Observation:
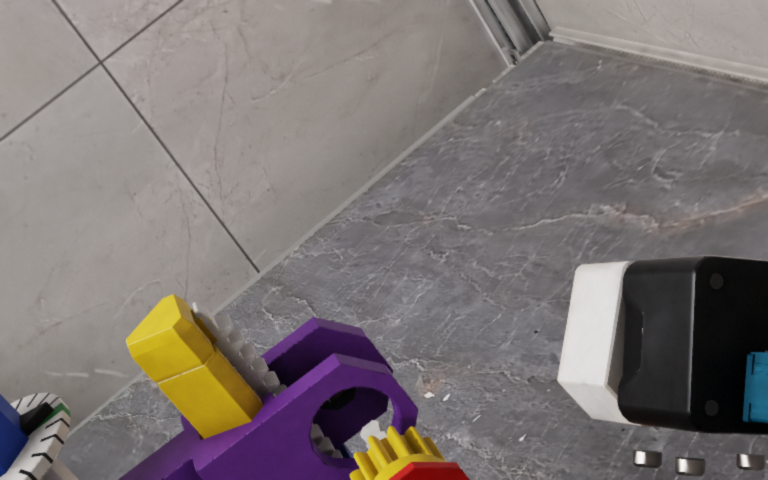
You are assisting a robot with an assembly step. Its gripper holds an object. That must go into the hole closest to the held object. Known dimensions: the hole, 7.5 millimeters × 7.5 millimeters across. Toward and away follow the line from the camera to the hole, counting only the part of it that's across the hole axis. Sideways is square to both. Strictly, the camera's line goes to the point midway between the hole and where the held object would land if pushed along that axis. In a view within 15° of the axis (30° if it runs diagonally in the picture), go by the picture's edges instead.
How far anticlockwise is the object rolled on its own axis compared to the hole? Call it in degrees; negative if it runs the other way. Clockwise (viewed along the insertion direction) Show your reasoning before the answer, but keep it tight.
Across its leading end, its midline runs from (364, 433) to (377, 422)
Matched to the hole, that would run from (363, 433) to (378, 423)
So it's rolled about 1° anticlockwise
So: 1
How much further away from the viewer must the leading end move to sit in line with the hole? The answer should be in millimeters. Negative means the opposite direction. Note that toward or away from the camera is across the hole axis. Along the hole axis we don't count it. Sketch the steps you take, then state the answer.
Leading end at (371, 428), hole at (333, 388)
Gap along the axis ≈ 32.6 mm
Pushed straight in, it lands at (344, 380)
Its miss has a component of 2.0 px toward the viewer
Scale that way ≈ 2.63 px/mm
Offset = 2.0 / 2.63 = 0.8 mm
So: 0.8
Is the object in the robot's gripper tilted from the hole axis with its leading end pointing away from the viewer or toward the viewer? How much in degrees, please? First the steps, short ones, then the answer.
Leading end at (371, 428)
20 mm back along its center line: (390, 461)
If it were straight, that would be at (389, 460)
The difference has a component of 1.0 px away from the viewer
At about 2.84 px/mm, that's 1.0 / 2.84 = 0.4 mm
Its tail end leans asin(0.4 / 20) = 1° that way, so its leading end points toward the viewer
So: toward, 1°
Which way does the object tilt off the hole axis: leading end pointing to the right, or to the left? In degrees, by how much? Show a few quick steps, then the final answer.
Leading end at (371, 428)
20 mm back along its center line: (390, 461)
If it were straight, that would be at (389, 460)
The difference has a component of 1.4 px to the right
At about 3.42 px/mm, that's 1.4 / 3.42 = 0.4 mm
Its tail end leans asin(0.4 / 20) = 1° that way, so its leading end points to the left
So: left, 1°
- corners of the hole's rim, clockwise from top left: (318, 387), (337, 374), (349, 390), (330, 403)
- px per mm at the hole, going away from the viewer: 2.6
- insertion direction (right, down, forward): [-0.28, -0.35, 0.89]
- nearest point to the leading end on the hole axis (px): (359, 437)
